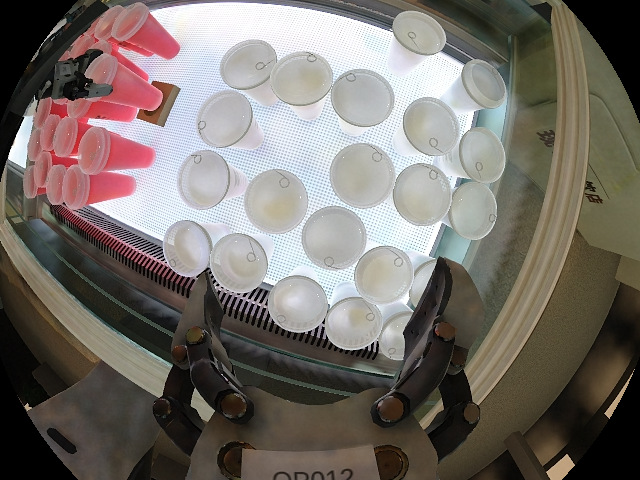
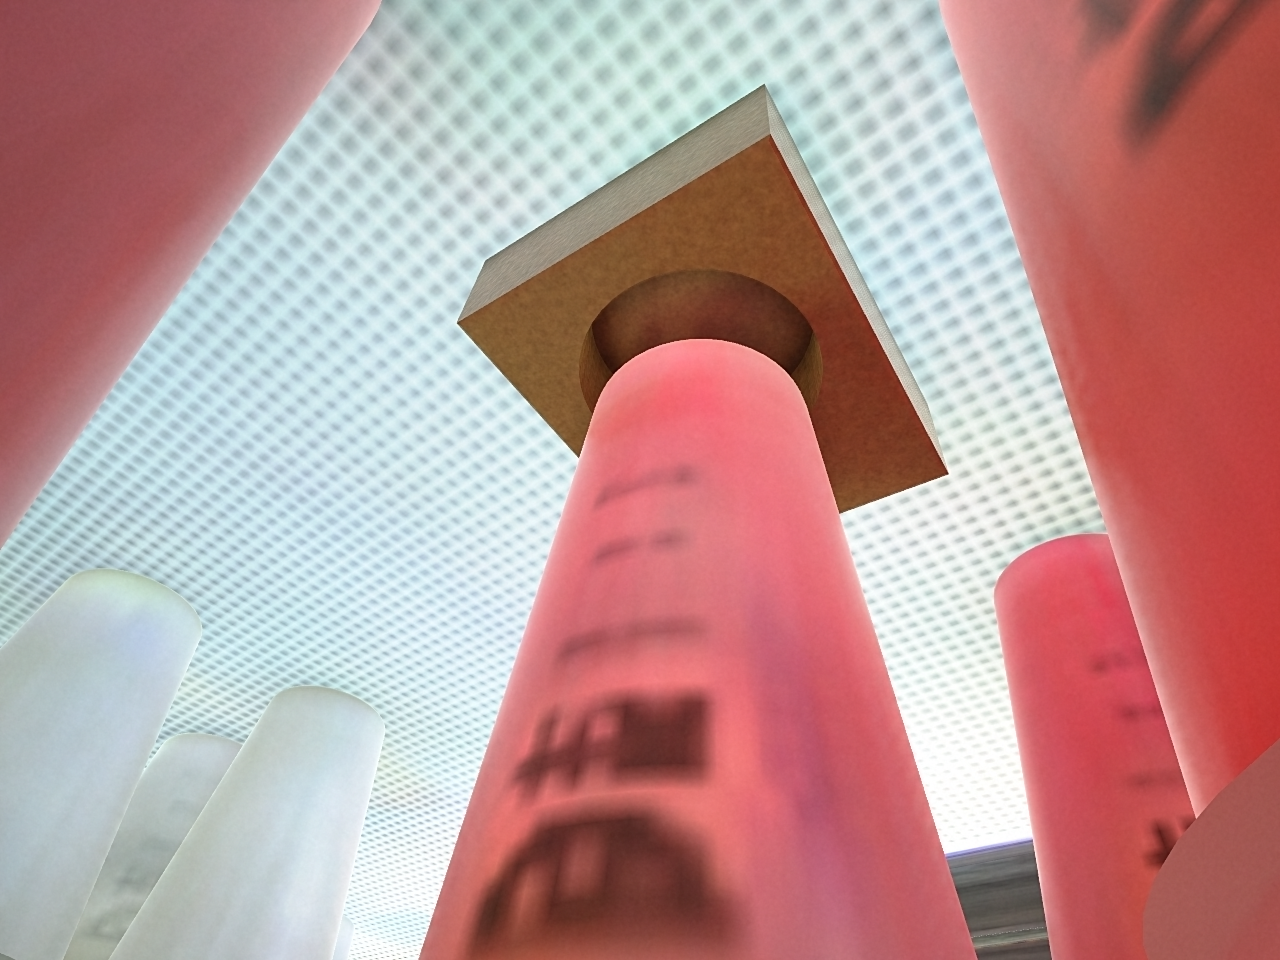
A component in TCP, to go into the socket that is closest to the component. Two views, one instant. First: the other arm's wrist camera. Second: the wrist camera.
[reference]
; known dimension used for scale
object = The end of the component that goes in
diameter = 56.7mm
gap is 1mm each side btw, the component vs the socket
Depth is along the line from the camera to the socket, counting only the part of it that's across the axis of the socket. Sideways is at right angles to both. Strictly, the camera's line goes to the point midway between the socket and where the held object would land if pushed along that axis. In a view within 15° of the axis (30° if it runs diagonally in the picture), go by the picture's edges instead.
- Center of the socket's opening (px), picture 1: (152, 104)
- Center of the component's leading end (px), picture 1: (154, 100)
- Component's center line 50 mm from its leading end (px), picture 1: (141, 94)
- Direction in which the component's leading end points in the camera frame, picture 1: [0.04, -0.20, 0.98]
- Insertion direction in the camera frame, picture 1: [0.01, -0.21, 0.98]
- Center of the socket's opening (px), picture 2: (699, 379)
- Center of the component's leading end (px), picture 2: (699, 425)
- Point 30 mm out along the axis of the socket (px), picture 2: (695, 461)
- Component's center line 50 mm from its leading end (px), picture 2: (698, 577)
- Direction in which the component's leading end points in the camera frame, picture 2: [0.06, -0.67, 0.74]
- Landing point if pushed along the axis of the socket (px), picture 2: (700, 418)
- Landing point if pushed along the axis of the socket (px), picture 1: (155, 101)

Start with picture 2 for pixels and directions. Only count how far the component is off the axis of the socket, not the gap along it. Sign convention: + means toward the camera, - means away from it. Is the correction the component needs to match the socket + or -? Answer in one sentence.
The correction is +.

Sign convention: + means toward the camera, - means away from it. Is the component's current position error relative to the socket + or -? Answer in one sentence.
The error is -.

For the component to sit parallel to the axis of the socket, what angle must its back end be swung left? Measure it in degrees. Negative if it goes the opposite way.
1

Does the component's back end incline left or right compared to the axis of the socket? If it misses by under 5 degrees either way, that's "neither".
neither

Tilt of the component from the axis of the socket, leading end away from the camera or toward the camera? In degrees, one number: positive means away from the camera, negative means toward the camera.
1
